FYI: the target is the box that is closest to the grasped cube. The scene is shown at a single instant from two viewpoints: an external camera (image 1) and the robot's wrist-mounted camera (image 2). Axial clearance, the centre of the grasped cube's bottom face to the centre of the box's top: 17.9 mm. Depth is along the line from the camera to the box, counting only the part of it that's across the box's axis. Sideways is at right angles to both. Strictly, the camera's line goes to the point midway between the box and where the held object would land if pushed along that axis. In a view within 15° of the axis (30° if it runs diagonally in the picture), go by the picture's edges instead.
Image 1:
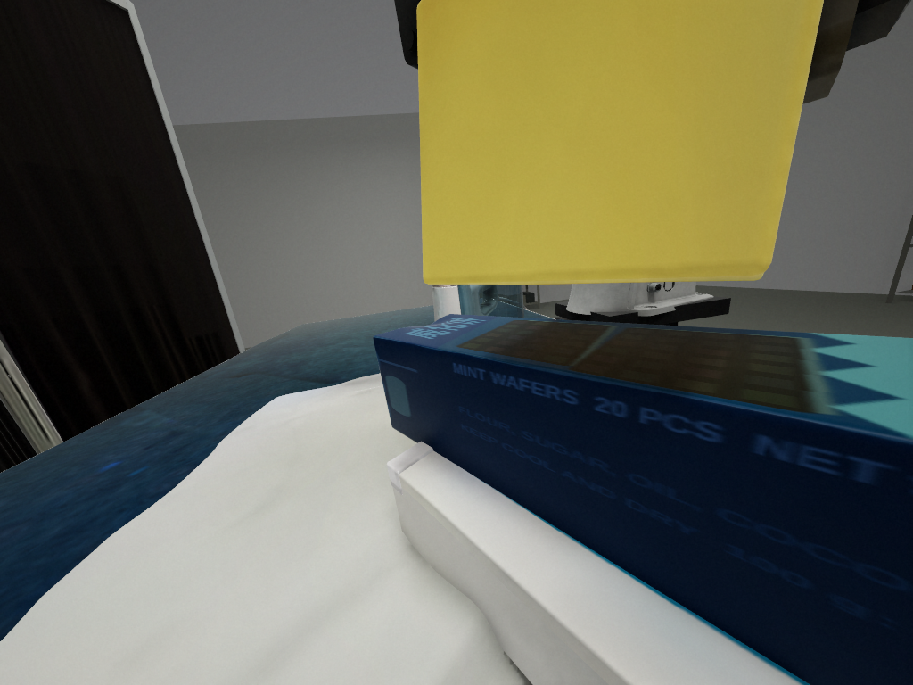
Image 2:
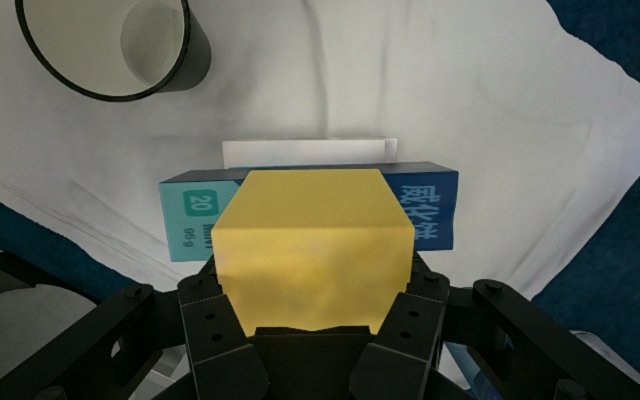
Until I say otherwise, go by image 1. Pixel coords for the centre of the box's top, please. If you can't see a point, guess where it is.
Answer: (595, 341)

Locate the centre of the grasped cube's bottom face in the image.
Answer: (588, 283)

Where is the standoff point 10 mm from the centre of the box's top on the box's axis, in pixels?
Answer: (596, 309)

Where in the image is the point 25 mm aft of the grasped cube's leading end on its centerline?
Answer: (595, 191)

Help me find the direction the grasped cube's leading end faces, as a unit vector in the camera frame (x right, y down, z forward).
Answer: [0.01, 0.98, 0.19]

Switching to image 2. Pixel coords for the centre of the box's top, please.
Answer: (311, 218)

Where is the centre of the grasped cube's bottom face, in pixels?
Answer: (315, 226)

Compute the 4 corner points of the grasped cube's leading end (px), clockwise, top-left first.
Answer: (249, 169), (378, 168), (371, 276), (260, 277)

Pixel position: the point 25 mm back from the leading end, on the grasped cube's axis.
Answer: (315, 248)

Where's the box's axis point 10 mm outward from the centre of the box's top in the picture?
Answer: (311, 223)

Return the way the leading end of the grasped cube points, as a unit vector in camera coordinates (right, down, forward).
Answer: [-0.01, -0.37, 0.93]

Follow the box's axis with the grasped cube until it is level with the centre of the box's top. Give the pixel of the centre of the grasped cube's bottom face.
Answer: (314, 217)

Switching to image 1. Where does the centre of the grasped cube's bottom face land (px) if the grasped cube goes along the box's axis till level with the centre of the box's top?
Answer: (587, 340)

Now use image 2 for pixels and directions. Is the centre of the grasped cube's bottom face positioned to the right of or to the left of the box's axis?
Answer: right

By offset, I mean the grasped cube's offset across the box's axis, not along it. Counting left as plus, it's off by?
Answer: -2.2 mm

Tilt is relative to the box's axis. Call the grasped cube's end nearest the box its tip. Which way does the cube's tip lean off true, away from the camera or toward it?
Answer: Toward

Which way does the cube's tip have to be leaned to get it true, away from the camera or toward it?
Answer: Away

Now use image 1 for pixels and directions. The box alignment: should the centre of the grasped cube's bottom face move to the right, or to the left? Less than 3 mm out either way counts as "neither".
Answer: neither
